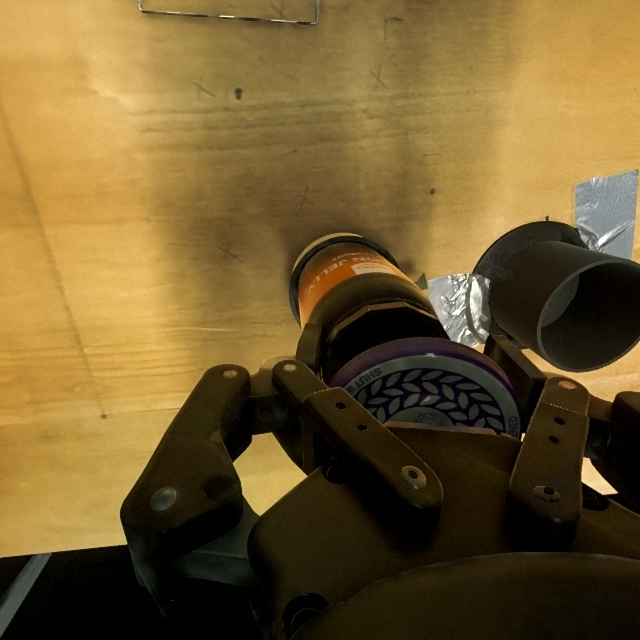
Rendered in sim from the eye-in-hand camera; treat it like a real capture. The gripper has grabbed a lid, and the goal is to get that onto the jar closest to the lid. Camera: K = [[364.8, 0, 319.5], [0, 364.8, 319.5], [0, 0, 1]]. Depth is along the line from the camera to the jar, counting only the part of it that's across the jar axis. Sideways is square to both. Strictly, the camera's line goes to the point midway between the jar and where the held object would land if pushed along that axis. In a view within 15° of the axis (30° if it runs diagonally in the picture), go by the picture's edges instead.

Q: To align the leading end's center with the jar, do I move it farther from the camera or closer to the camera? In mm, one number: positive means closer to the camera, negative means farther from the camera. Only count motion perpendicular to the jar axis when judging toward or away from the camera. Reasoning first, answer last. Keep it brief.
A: Leading end at (414, 422), jar at (389, 371)
Gap along the axis ≈ 35.0 mm
Pushed straight on, it lands at (388, 372)
Its miss has a component of 0.3 px farther from the camera
Scale that way ≈ 1.96 px/mm
Offset = 0.3 / 1.96 = 0.2 mm
Final answer: 0.2
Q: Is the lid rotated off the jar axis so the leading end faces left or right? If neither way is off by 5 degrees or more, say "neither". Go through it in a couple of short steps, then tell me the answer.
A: Leading end at (414, 422)
10 mm back along its center line: (420, 443)
If it were straight, that would be at (424, 441)
The difference has a component of 5.0 px left
At about 3.12 px/mm, that's 5.0 / 3.12 = 1.6 mm
Its rear end leans asin(1.6 / 10) = 9° that way, so its leading end points right
Final answer: right
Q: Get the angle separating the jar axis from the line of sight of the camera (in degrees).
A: 33
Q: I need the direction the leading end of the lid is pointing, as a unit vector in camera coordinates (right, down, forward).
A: [0.07, -0.41, 0.91]
